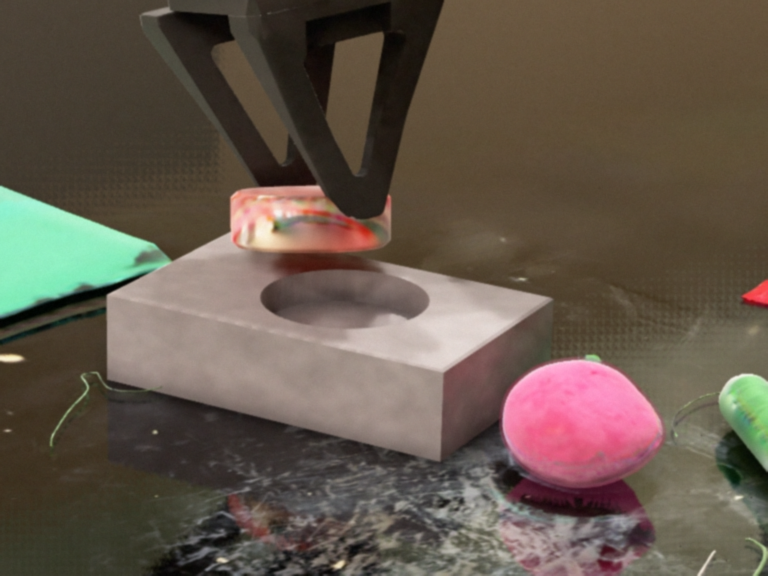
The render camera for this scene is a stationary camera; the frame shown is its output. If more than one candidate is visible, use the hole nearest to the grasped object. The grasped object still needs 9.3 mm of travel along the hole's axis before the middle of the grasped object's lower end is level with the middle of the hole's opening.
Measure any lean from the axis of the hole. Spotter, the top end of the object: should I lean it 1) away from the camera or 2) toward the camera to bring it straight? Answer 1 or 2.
2
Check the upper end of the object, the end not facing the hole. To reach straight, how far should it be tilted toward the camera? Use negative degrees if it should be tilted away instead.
14°
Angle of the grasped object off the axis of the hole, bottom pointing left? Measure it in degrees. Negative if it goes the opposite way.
-1
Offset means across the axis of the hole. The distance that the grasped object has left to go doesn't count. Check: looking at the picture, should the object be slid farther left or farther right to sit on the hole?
Farther right
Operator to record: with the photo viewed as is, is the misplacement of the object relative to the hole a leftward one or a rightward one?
Leftward
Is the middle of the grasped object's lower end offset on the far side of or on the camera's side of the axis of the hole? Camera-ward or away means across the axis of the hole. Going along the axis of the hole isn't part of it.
Far side
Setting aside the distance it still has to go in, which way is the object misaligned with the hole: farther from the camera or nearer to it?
Farther
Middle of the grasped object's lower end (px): (310, 245)
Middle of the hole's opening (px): (344, 298)
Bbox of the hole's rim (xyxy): [260, 269, 429, 328]
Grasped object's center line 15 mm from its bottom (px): (310, 200)
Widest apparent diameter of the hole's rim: 169 px
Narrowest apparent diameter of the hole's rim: 59 px
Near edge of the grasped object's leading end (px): (309, 253)
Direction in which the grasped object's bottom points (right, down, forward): [0.00, 0.99, 0.11]
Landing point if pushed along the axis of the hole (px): (310, 272)
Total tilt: 14°
